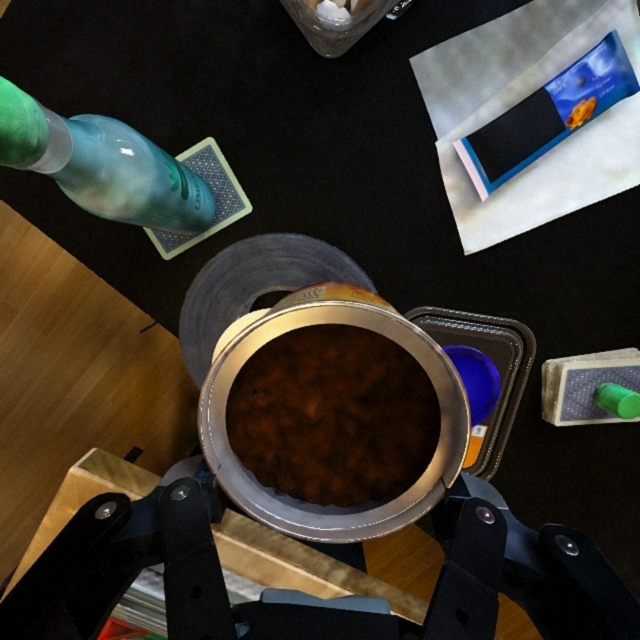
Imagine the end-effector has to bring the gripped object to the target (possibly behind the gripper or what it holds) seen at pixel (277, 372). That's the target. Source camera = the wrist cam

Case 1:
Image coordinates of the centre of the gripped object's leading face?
[332, 362]

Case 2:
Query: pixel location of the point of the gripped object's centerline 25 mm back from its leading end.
[331, 384]

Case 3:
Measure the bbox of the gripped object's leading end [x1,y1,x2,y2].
[252, 282, 414, 433]

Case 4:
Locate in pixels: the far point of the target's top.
[274, 430]

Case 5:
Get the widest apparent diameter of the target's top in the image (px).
131

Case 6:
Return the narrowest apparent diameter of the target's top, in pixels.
122

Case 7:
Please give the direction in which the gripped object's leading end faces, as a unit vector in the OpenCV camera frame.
[0.05, -0.23, 0.97]

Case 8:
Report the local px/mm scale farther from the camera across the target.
1.7

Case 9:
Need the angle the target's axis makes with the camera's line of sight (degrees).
23.5

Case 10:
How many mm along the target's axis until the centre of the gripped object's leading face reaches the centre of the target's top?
7.1 mm

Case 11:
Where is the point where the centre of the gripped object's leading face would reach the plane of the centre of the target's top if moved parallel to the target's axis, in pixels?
[331, 358]

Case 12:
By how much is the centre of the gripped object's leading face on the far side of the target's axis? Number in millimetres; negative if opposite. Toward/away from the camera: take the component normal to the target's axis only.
-10.1

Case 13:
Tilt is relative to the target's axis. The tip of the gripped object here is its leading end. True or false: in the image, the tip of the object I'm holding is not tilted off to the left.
True

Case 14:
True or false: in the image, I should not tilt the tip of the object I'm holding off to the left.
False
